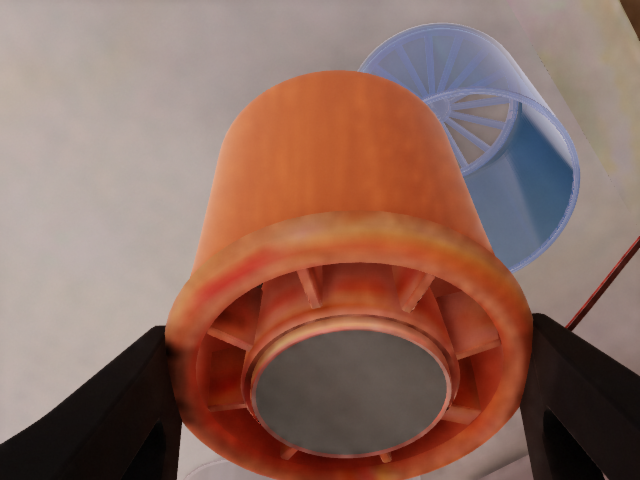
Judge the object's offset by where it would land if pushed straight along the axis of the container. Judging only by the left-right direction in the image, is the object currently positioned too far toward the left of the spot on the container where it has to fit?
Yes

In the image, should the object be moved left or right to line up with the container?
Right

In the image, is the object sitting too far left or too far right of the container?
Left

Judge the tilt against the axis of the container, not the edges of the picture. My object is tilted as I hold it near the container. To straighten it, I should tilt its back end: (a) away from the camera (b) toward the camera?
b

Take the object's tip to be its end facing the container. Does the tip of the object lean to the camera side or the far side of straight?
It leans to the camera side, by 5.5°.

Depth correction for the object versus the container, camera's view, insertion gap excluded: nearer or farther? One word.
farther

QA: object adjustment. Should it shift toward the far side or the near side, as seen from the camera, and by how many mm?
Far side, 24 mm

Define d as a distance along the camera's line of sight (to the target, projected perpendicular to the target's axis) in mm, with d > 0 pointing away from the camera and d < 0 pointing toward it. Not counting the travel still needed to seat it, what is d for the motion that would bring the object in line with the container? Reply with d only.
24
